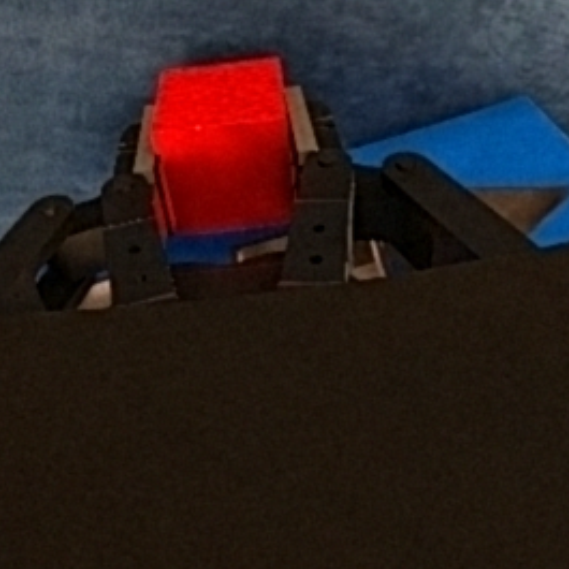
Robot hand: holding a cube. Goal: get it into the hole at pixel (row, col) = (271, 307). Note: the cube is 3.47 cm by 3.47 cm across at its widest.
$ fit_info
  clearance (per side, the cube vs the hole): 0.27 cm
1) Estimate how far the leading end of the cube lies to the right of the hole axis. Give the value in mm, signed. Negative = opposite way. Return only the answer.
-12.5
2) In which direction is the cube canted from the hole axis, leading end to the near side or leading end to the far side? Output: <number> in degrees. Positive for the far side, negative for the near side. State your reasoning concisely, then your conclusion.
If it were straight, the cube would be seen about 61° from end-on
It's seen about 53° from end-on
Its back end leans 61 - 53 = 8° to the near side, so its leading end points to the far side
Final answer: 8
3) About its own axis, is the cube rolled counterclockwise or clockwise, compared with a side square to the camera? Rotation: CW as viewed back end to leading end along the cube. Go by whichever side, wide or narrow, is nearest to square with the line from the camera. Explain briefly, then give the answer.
Across its leading end, its midline runs from [178, 198] to [292, 186]
Square to the camera, that would run from [177, 201] to [292, 183]
So it's rolled about 5° clockwise
Final answer: clockwise
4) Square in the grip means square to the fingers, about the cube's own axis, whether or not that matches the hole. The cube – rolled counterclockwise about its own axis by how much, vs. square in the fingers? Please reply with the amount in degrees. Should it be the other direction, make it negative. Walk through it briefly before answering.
Across its leading end, its midline runs from [178, 198] to [292, 186]
Square in the fingers, that would run from [177, 199] to [292, 185]
So it's rolled about 2° clockwise
Final answer: -2
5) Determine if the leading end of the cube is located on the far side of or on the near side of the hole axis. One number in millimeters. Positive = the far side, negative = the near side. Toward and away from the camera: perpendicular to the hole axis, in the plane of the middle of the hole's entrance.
26.6
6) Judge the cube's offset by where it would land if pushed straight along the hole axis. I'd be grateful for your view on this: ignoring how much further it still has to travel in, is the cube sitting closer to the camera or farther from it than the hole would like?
farther
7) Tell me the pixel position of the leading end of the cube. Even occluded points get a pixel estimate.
[235, 193]
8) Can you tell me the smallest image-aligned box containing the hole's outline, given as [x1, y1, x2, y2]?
[237, 214, 391, 336]
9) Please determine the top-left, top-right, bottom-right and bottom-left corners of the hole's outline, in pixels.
[237, 249], [364, 214], [391, 297], [239, 336]
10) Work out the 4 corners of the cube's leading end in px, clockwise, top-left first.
[181, 166], [288, 154], [297, 223], [174, 236]
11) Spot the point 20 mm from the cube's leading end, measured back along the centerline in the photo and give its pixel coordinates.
[226, 137]
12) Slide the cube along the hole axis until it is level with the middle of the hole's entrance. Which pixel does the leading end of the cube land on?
[250, 237]
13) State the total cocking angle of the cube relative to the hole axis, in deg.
12°
